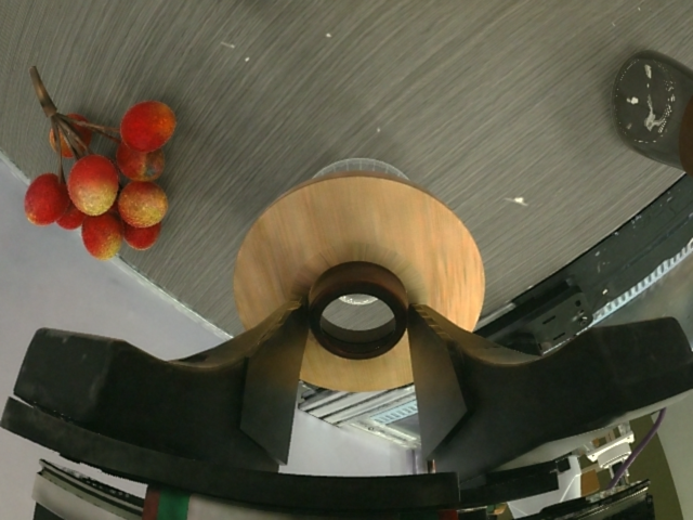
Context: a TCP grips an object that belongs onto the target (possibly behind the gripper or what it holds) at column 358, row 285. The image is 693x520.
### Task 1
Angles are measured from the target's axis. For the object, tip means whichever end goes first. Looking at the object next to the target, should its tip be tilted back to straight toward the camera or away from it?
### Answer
Its tip should be tilted back toward the camera.
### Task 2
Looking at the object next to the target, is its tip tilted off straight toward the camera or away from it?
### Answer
Its tip is tilted off away from the camera.
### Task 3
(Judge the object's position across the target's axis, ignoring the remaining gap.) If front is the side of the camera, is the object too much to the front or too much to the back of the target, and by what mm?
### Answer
Too much to the front, 18.8 mm.
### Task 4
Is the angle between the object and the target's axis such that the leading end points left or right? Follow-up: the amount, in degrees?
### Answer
0 degrees
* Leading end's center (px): (358,292)
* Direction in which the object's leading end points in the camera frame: [0.05, -0.44, 0.90]
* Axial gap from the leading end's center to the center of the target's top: 25.3 mm
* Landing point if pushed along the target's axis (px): (359,260)
